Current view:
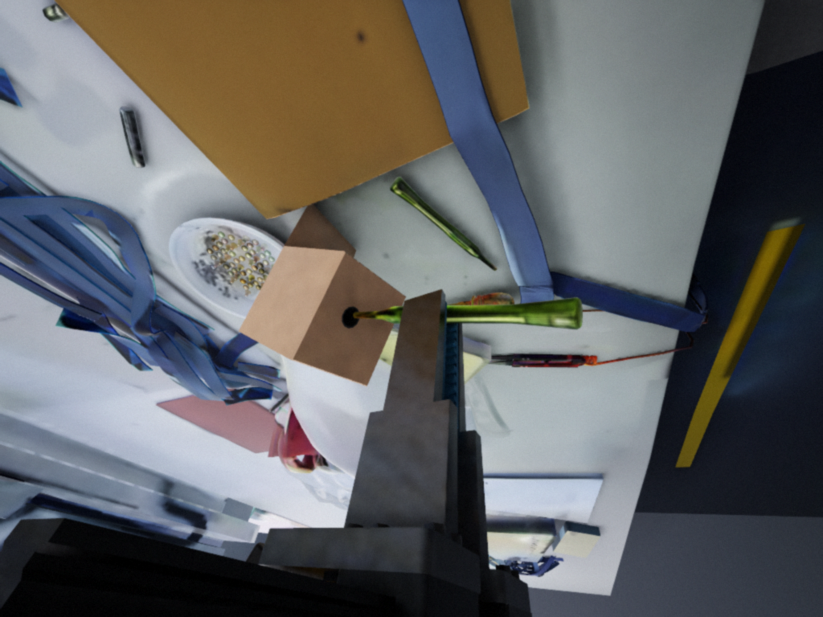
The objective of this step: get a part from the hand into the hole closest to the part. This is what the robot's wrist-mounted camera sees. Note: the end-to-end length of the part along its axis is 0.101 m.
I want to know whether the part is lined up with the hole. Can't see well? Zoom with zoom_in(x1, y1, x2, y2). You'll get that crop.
zoom_in(310, 270, 410, 370)
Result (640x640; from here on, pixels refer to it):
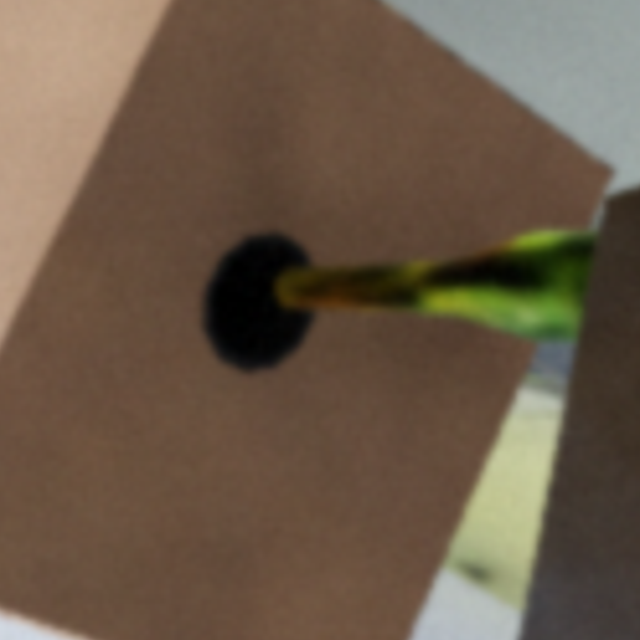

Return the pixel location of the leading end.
(290, 288)

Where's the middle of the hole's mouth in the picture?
(262, 302)

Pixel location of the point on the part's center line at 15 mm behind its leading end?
(436, 287)

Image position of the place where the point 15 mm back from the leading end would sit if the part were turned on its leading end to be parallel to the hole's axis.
(417, 324)

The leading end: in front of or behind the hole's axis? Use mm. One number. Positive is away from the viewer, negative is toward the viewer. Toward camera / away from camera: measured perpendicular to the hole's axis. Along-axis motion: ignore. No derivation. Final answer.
+0.1

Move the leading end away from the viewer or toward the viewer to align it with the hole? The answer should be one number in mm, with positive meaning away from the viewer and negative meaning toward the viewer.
-0.1

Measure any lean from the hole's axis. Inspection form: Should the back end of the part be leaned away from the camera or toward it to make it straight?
The back end should be leaned 4° toward the camera.

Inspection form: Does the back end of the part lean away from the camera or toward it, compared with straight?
The back end leans 4° away from the camera.

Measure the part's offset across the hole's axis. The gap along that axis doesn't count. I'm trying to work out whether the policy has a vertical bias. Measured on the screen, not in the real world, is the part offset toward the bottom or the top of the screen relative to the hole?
Top

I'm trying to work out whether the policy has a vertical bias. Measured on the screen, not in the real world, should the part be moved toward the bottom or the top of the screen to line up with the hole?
Bottom

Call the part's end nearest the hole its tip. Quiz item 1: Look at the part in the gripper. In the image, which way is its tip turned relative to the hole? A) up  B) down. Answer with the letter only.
B
